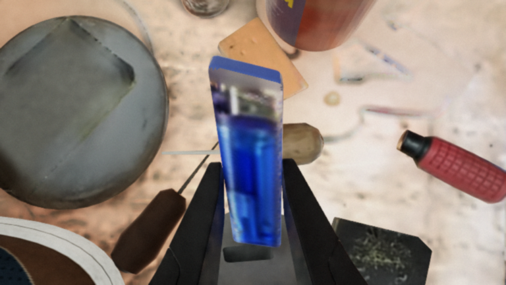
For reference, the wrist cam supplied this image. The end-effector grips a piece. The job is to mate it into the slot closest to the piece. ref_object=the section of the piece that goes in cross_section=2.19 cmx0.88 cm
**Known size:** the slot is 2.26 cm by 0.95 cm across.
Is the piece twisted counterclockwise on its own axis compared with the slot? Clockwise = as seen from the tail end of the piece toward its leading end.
No

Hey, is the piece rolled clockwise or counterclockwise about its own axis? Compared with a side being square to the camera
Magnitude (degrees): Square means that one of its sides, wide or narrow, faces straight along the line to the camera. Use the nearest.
14° clockwise

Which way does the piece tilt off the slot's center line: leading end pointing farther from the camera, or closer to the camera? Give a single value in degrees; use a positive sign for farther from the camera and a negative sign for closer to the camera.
12

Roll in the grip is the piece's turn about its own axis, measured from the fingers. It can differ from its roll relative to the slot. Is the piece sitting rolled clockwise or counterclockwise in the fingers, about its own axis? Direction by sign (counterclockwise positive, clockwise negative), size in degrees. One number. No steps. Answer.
-12

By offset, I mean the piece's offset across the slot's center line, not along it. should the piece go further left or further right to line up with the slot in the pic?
further left

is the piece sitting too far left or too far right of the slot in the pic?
too far right
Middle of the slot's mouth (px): (247, 253)
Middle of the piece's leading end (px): (256, 238)
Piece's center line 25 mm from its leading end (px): (254, 198)
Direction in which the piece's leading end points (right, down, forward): [0.05, 0.78, 0.63]
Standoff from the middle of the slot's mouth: 0.0085 m
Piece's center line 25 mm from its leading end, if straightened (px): (252, 190)
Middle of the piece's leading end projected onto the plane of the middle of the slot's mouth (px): (258, 252)
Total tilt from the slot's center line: 12°
